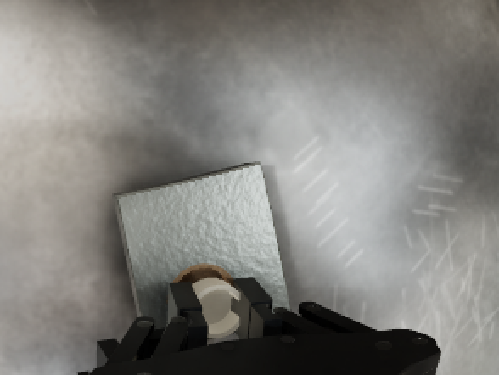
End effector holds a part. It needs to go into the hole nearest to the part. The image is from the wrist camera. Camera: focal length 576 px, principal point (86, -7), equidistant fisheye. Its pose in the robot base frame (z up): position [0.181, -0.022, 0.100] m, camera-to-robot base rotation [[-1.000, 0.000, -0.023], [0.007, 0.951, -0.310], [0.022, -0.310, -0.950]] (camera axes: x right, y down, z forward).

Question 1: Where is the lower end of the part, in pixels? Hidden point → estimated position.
(208, 302)
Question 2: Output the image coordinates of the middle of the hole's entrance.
(202, 297)
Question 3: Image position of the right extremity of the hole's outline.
(232, 295)
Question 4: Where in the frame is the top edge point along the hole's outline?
(202, 268)
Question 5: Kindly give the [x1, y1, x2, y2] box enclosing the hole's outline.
[172, 268, 232, 326]
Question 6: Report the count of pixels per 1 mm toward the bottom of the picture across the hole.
2.7
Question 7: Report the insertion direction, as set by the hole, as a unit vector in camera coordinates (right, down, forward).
[-0.02, 0.31, 0.95]
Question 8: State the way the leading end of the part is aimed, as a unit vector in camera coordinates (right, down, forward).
[-0.02, 0.30, 0.95]
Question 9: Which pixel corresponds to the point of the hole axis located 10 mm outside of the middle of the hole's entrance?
(209, 303)
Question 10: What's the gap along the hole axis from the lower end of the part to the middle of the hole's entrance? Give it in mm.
1.2 mm
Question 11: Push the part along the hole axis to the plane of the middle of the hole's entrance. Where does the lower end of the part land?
(207, 301)
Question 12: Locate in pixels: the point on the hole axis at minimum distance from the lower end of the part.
(203, 298)
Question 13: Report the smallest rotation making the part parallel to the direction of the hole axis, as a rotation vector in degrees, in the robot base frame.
[1, 0, 0]
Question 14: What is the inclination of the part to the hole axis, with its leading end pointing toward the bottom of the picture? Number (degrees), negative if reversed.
-0.8
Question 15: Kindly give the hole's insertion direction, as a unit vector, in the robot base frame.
[0.00, 0.00, -1.00]
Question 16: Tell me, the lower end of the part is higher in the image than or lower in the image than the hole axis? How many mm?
1.8 mm lower
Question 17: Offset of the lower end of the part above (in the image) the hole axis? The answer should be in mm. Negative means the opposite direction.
-1.8
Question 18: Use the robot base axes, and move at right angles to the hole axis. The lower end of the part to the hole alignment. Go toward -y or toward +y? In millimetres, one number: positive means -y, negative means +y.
1.8
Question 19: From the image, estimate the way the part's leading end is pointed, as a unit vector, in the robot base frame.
[0.00, -0.01, -1.00]
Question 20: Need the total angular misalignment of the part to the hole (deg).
0.8
